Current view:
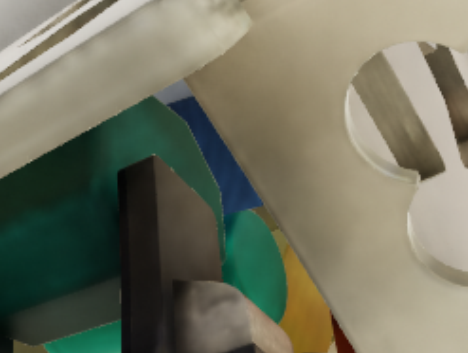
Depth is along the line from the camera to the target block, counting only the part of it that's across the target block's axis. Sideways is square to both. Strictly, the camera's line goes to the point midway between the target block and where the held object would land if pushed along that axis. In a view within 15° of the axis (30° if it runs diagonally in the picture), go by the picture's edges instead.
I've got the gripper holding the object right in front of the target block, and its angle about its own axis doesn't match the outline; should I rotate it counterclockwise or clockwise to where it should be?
Rotate it 8° clockwise.
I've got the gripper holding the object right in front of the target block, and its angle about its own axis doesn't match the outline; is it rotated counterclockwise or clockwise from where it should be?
It's rotated 8° counterclockwise from where it should be.
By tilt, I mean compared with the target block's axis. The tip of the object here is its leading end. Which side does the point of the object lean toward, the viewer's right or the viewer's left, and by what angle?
The viewer's right, 10°
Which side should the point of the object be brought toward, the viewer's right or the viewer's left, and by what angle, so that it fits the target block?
The viewer's left, 10°
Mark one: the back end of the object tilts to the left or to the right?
left
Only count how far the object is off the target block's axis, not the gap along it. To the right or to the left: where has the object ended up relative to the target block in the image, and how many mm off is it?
To the left, 7.2 mm
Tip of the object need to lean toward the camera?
Yes
